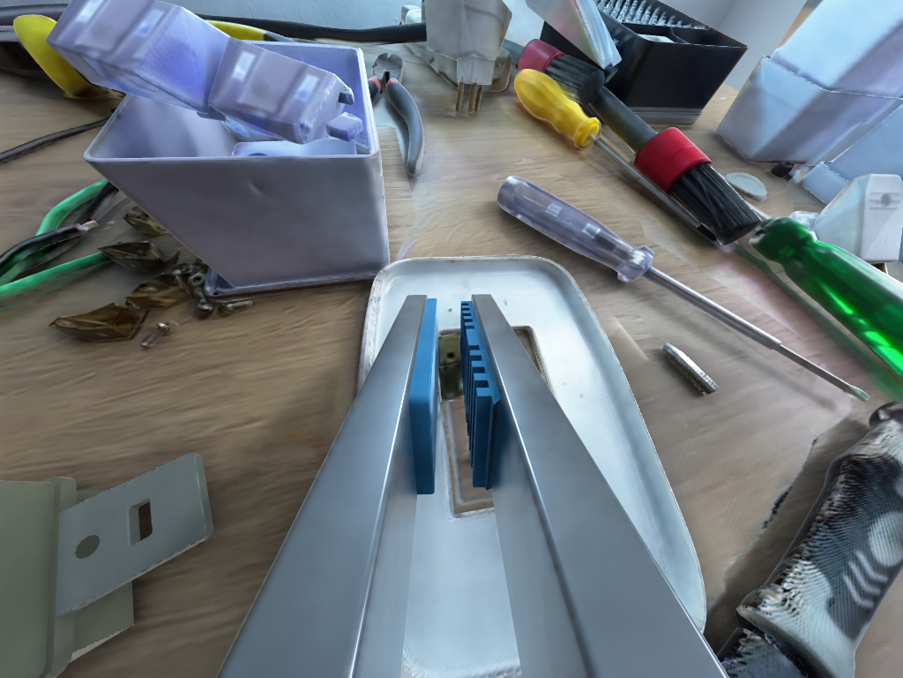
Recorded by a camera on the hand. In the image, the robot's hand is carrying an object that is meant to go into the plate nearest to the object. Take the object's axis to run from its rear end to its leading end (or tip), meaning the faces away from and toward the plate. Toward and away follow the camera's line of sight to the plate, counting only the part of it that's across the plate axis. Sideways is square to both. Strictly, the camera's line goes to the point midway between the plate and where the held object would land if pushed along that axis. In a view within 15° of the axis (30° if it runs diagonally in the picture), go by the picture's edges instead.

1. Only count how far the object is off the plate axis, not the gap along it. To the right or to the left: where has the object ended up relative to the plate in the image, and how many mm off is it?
To the left, 19.9 mm
